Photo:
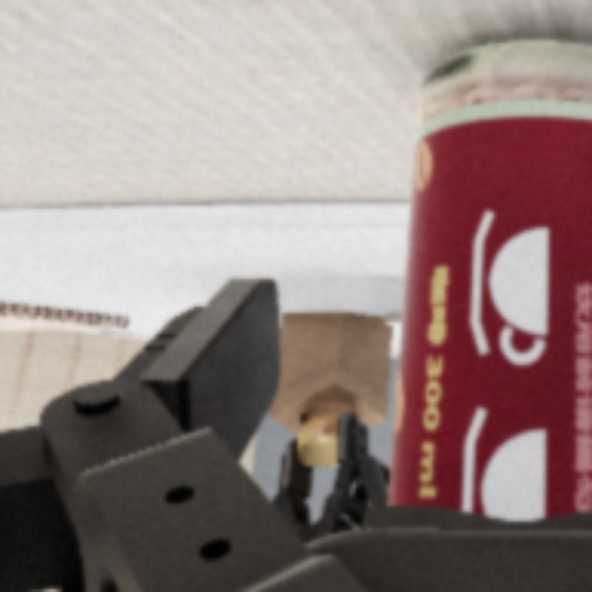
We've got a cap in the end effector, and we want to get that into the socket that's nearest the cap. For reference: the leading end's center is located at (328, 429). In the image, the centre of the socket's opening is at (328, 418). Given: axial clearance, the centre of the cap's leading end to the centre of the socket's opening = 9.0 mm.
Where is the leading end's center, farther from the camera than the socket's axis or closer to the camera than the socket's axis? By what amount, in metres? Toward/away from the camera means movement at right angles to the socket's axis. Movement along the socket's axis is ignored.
Hard to tell from this view: probably between 0.012 m closer and 0.004 m farther. A closer look or another angle would help.

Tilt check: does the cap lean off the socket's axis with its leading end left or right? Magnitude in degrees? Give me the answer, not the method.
Left, 1°

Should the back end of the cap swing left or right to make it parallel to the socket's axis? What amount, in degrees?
Left, 1°

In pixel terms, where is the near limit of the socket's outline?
(329, 401)

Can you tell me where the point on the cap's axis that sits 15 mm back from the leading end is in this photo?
(327, 448)

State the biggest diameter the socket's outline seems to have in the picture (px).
57 px

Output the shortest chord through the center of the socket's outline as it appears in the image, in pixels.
33 px

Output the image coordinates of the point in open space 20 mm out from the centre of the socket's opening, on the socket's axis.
(327, 442)

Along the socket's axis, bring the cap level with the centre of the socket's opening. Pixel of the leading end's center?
(328, 418)

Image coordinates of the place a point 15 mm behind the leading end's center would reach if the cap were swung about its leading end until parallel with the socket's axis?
(326, 448)
